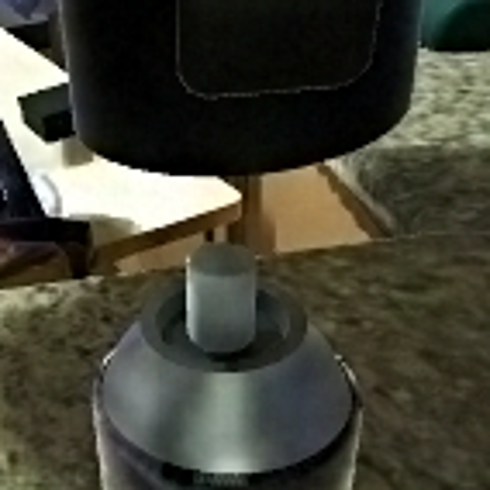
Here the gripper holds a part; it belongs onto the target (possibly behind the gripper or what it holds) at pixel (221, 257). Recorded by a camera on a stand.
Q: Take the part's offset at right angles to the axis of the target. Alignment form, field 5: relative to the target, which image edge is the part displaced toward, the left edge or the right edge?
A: Right edge
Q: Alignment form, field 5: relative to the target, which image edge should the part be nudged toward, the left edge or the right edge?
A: Left edge
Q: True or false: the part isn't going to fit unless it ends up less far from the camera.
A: True
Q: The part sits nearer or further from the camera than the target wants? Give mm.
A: Further, 5.3 mm.
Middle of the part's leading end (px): [231, 103]
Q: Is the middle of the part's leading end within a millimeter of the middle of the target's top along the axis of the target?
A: No
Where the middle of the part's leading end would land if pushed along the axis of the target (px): [229, 241]
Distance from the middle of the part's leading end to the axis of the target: 5.5 mm
